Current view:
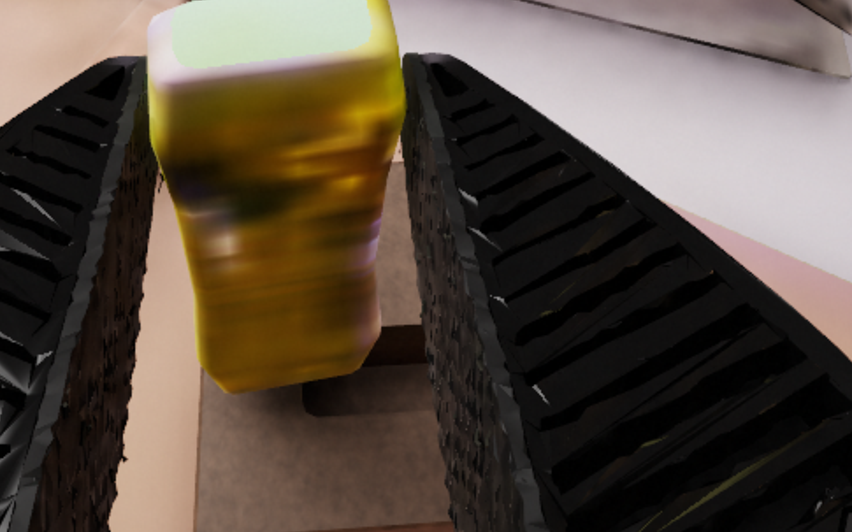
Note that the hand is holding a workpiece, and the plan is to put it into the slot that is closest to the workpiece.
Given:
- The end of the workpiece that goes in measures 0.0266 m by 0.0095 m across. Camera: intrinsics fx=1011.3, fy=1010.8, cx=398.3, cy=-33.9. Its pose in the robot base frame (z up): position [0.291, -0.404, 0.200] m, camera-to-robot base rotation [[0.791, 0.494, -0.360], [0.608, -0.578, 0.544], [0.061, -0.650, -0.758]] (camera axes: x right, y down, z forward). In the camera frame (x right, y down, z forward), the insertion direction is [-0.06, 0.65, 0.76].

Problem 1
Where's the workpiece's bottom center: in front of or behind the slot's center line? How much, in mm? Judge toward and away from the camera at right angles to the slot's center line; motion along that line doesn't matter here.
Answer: in front, 1.8 mm
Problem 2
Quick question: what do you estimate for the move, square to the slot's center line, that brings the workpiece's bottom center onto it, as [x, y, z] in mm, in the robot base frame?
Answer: [12.7, 11.6, 0.0]
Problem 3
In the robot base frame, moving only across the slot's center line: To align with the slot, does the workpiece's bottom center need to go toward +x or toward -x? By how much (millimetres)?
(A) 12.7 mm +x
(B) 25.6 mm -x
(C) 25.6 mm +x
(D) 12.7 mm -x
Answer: A
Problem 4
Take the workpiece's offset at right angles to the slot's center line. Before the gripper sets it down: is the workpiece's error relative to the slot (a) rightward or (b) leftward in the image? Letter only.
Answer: b
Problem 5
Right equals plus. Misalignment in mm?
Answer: -17.1 mm
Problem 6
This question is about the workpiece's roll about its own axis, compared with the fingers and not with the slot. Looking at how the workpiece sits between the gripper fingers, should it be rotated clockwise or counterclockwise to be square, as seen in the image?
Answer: Clockwise
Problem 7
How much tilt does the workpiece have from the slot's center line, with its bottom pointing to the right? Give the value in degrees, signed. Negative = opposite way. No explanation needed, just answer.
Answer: -1
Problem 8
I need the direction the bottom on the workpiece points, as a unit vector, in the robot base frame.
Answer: [-0.05, 0.05, -1.00]
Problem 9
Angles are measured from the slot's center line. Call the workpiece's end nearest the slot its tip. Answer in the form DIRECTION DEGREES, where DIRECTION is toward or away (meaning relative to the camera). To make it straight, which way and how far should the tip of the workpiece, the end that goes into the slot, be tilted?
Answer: toward 4
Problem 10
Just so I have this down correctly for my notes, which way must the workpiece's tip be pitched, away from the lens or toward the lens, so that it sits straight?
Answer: Toward
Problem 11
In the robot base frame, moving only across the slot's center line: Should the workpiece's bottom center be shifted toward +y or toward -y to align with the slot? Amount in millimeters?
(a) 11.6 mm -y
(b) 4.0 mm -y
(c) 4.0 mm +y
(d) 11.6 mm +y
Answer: d
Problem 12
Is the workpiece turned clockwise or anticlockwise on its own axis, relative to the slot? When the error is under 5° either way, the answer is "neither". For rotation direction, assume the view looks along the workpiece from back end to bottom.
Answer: anticlockwise
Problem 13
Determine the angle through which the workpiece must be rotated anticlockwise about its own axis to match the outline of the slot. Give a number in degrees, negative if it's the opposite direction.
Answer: -7
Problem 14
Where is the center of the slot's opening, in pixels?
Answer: (395, 367)
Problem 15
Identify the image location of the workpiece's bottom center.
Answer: (289, 357)
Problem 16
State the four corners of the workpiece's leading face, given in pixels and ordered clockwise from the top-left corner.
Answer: (216, 342), (354, 318), (363, 373), (221, 399)
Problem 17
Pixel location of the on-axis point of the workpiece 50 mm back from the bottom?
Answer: (283, 238)
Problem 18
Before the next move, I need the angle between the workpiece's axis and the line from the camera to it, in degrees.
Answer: 15°
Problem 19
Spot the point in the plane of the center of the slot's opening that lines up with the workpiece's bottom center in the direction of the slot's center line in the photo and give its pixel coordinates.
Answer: (290, 374)
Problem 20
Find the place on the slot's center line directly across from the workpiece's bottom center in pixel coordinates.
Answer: (398, 350)
